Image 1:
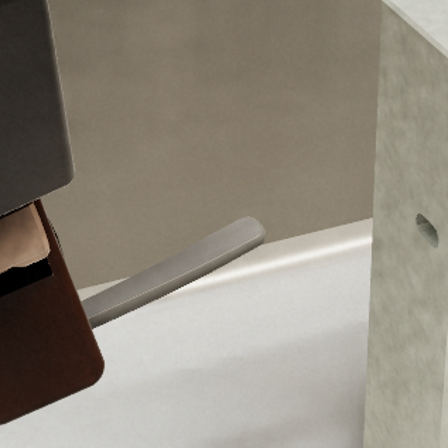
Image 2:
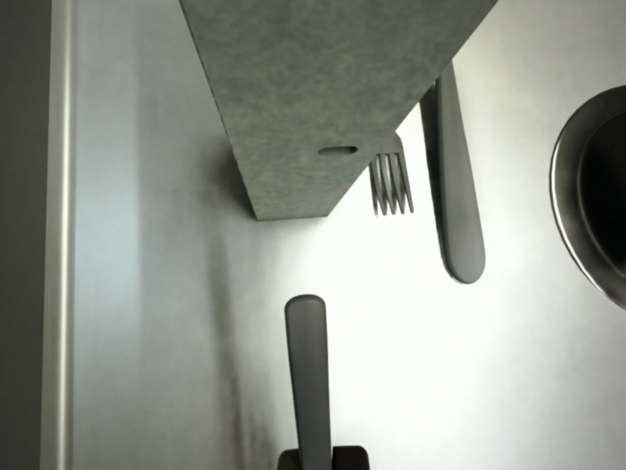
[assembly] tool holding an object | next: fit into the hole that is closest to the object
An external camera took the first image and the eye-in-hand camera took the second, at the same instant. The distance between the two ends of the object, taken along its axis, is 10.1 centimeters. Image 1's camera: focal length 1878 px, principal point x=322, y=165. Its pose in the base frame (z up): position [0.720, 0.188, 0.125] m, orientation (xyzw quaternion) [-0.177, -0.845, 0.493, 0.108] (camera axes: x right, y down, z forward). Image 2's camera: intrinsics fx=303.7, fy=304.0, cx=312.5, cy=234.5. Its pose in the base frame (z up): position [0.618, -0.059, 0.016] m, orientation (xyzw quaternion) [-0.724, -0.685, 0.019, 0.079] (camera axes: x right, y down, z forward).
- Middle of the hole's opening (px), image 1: x=427, y=230
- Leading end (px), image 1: x=261, y=225
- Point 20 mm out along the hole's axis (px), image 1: x=319, y=257
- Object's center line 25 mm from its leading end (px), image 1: x=127, y=298
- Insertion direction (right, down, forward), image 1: [0.90, -0.21, 0.38]
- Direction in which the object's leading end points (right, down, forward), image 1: [0.86, -0.46, 0.21]
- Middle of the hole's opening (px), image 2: x=337, y=151
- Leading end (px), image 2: x=304, y=295
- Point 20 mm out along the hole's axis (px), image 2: x=349, y=255
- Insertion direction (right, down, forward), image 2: [-0.09, -0.99, 0.13]
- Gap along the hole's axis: 26.1 mm
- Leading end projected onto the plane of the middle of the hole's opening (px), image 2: x=291, y=147
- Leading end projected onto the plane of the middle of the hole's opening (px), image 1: x=402, y=191

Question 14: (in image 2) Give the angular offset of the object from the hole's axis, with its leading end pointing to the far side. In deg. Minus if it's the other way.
-17

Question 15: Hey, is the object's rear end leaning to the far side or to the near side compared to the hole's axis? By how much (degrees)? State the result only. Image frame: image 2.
Far side, 17°

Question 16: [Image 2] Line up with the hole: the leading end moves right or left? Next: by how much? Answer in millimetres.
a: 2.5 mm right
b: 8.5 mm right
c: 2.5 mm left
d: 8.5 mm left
b

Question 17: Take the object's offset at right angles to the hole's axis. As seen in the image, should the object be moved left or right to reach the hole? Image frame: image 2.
Right

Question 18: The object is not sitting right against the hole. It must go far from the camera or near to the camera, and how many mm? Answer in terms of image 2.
Far from the camera, by 3.9 mm.

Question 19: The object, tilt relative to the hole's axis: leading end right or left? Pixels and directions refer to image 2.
Right

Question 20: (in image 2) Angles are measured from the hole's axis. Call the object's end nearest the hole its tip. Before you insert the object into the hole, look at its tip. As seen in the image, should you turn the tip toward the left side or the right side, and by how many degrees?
The left side, 3 degrees

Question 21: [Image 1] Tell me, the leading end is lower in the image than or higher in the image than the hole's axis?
Higher

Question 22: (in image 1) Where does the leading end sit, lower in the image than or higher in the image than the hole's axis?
Higher

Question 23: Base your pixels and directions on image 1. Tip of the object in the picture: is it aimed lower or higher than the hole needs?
higher

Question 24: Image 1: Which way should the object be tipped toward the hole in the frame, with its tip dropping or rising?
dropping
